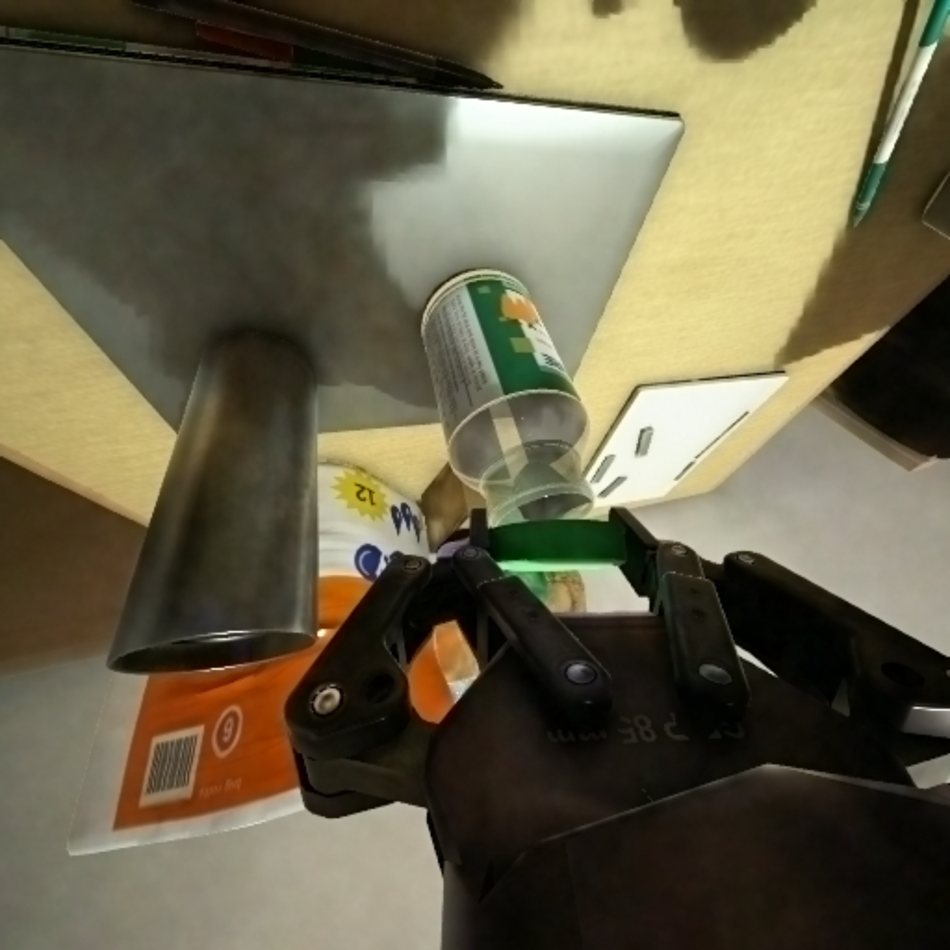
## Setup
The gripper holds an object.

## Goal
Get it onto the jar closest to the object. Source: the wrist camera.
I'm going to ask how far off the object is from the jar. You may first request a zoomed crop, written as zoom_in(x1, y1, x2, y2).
zoom_in(410, 330, 680, 600)
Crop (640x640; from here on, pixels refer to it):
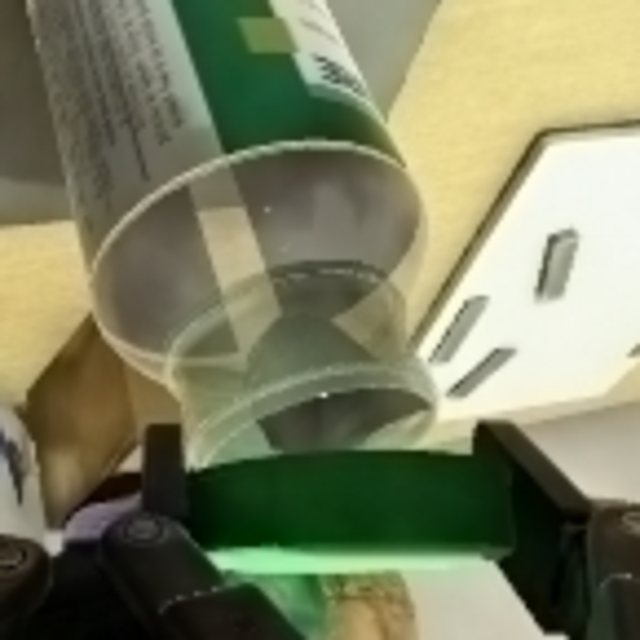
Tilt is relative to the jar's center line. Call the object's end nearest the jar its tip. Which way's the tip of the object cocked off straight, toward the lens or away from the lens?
Toward
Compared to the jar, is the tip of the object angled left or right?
Right.
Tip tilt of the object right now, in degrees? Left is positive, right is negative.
-14.5°
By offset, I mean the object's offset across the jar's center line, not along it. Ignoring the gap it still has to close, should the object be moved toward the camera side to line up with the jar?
No
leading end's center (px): (336, 483)
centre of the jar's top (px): (318, 449)
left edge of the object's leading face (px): (177, 490)
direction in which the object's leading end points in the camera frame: [-0.01, -0.95, 0.32]
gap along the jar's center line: 15 mm
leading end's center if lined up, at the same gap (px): (341, 514)
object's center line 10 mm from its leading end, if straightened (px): (354, 535)
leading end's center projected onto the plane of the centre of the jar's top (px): (311, 412)
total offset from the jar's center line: 19 mm
